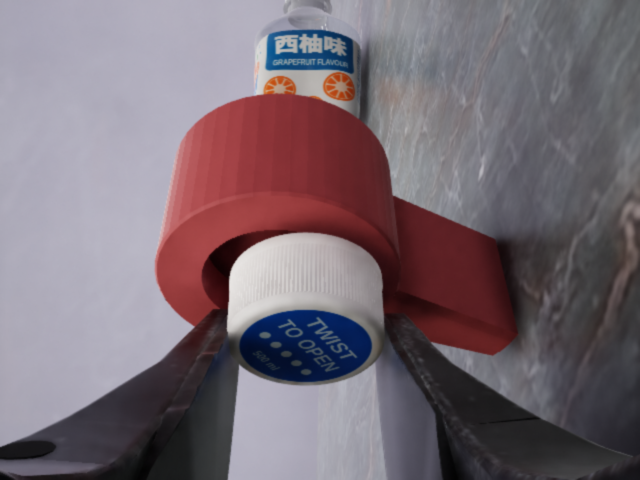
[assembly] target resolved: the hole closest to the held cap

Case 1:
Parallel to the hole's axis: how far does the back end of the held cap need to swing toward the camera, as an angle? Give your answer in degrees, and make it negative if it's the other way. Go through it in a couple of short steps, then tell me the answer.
If it were straight, the held cap would be seen about 51° from end-on
It's seen about 52° from end-on
Its back end leans 52 - 51 = 1° away from the camera, so its leading end points toward the camera
So: 1
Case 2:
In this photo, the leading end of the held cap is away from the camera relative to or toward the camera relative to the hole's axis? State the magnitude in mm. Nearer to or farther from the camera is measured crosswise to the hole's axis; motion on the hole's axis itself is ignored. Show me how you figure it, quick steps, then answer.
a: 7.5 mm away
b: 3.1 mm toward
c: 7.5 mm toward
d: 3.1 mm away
Leading end at [306, 282], hole at [278, 282]
Gap along the axis ≈ 2.4 mm
Pushed straight in, it lands at [306, 273]
Its miss has a component of 9.4 px toward the camera
Scale that way ≈ 3.07 px/mm
Offset = 9.4 / 3.07 = 3.1 mm
So: b
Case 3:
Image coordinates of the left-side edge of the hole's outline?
[201, 280]
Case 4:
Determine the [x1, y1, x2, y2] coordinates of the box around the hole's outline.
[201, 230, 354, 326]
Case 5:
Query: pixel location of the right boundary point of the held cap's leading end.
[381, 283]
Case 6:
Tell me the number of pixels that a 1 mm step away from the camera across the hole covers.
3.0
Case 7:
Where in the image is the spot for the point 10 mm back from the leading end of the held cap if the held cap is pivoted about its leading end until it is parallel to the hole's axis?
[305, 323]
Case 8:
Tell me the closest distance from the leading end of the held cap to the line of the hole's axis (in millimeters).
6.4
